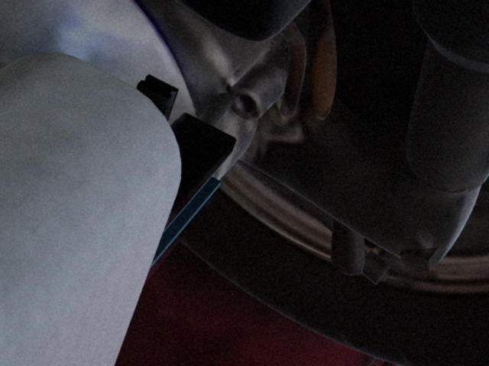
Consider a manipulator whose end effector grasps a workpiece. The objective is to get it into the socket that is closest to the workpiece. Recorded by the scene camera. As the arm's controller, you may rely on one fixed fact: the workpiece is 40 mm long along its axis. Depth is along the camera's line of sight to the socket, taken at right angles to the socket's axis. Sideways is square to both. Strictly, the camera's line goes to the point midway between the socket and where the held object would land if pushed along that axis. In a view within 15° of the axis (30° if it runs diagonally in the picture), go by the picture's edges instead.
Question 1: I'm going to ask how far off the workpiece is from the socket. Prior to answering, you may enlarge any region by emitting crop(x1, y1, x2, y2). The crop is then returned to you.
crop(160, 40, 260, 140)
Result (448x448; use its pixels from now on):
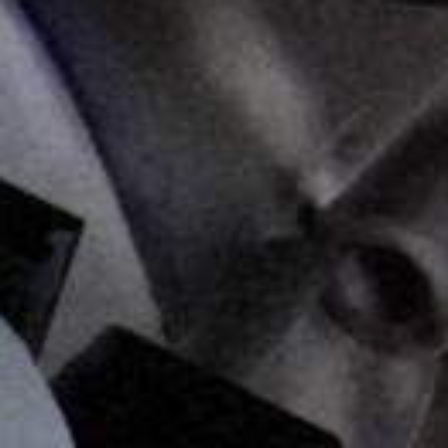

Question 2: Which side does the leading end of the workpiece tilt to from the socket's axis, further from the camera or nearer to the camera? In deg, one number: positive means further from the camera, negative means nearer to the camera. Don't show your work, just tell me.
16

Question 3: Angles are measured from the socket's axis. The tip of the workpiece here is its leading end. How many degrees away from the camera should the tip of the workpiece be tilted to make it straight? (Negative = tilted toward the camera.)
-16°

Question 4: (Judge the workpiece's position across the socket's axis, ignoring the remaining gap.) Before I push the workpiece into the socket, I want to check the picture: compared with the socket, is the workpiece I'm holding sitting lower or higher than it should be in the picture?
higher

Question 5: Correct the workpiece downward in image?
Yes

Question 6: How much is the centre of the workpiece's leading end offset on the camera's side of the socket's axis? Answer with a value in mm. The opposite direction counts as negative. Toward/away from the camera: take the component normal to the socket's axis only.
-1.8

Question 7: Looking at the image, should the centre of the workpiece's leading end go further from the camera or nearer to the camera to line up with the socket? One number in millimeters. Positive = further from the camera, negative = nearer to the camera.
-1.8
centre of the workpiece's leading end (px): [293, 265]
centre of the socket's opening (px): [377, 286]
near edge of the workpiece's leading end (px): [315, 242]
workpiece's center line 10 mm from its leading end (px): [247, 322]
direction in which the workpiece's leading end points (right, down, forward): [0.34, -0.50, 0.80]
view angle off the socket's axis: 50°
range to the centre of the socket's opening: 37.1 cm
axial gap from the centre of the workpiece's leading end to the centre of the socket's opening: 3.1 mm
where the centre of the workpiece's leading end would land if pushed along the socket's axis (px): [314, 244]
